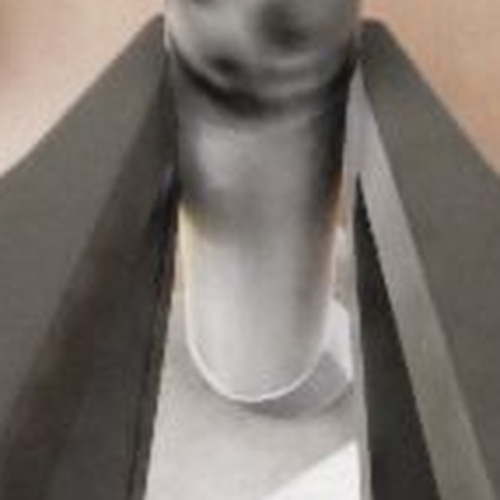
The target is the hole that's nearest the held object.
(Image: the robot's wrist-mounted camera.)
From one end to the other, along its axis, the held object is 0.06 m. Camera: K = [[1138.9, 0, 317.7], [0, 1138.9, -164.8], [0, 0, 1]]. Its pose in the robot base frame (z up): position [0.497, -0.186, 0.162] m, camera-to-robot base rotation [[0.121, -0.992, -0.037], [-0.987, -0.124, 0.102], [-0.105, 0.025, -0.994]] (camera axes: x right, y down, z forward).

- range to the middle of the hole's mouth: 14.8 cm
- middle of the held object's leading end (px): [256, 346]
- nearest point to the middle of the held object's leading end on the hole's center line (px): [286, 336]
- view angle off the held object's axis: 30°
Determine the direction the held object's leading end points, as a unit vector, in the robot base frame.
[-0.83, -0.01, -0.56]
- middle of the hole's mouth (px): [286, 348]
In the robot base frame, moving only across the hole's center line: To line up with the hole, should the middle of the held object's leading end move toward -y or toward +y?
-y
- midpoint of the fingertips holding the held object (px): [267, 64]
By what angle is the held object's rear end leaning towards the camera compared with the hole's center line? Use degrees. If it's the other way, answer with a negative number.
1
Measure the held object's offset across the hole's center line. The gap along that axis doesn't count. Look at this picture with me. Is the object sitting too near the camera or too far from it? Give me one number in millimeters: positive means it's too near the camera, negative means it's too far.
+1 mm
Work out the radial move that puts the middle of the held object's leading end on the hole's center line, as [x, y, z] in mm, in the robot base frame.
[1.0, -3.2, -1.5]
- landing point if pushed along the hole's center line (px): [256, 358]
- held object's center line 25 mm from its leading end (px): [257, 213]
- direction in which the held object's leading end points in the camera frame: [-0.03, 0.81, 0.58]
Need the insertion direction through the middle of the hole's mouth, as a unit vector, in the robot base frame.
[-0.84, 0.00, -0.54]
